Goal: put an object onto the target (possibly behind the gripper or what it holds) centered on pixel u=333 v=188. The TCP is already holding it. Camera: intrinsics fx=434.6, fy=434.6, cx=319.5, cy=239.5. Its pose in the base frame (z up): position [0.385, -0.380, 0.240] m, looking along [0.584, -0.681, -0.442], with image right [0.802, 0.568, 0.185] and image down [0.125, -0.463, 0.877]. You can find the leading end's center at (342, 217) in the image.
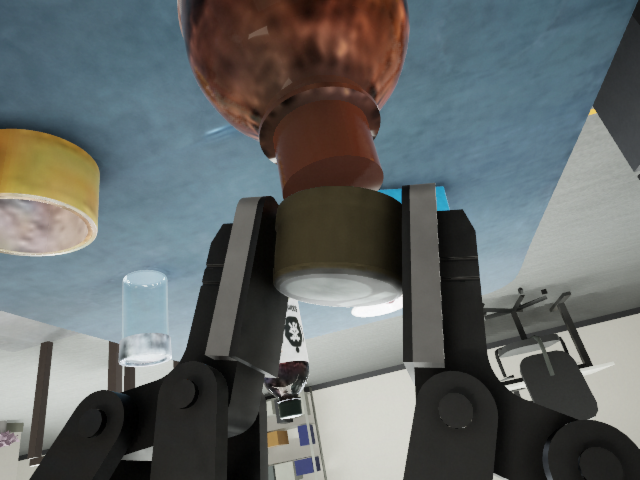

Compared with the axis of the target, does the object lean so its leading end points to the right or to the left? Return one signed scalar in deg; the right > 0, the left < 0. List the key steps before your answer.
Leading end at (342, 217)
10 mm back along its center line: (340, 257)
If it were straight, that would be at (351, 255)
The difference has a component of 11.2 px to the left
At about 4.44 px/mm, that's 11.2 / 4.44 = 2.5 mm
Its back end leans asin(2.5 / 10) = 14° that way, so its leading end points to the right
Answer: 14

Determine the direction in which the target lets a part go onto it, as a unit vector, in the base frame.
[0.00, 0.00, -1.00]

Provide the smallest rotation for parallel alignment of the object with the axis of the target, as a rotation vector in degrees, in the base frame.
[-12, 9, 0]

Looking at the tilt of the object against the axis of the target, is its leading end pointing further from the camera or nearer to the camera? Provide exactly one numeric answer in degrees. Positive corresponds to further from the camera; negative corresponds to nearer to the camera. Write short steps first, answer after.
If it were straight, the object would be seen about 62° from end-on
It's seen about 64° from end-on
Its back end leans 64 - 62 = 2° further from the camera, so its leading end points nearer to the camera
Answer: -2

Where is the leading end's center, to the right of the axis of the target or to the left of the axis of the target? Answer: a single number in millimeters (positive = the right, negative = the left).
0.4
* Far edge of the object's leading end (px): (348, 243)
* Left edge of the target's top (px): (283, 200)
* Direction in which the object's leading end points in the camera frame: [0.06, -0.92, 0.39]
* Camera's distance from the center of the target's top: 10.7 cm
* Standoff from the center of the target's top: 8.5 mm
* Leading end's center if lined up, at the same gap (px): (340, 218)
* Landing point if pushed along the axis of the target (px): (334, 188)
